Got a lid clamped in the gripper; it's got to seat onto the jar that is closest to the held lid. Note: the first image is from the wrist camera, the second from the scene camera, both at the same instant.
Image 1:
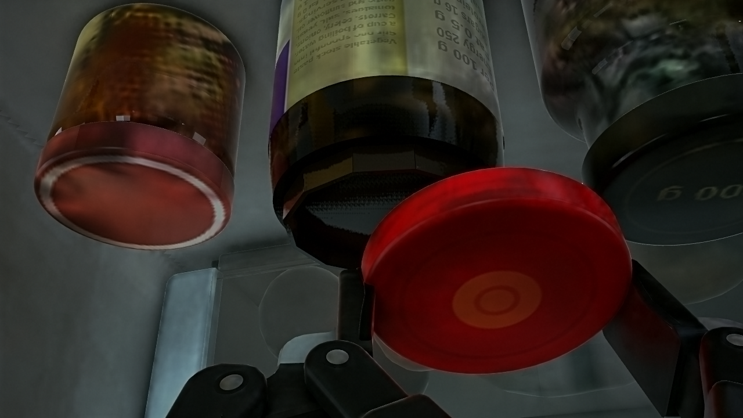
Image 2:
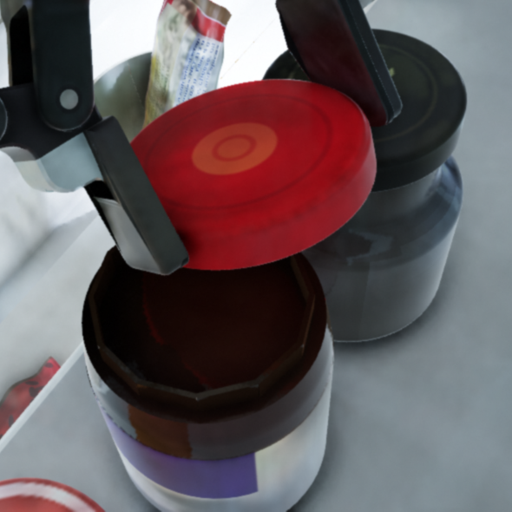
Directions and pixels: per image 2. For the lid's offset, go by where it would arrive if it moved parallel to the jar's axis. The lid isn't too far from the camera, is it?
Yes, it is.

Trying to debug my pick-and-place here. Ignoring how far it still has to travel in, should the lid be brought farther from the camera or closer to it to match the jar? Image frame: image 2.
Closer

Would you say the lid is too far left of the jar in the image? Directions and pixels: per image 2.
No

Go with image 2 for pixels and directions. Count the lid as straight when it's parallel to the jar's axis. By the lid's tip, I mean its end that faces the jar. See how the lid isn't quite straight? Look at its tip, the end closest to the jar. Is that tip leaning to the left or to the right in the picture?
Right

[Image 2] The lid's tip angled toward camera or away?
toward
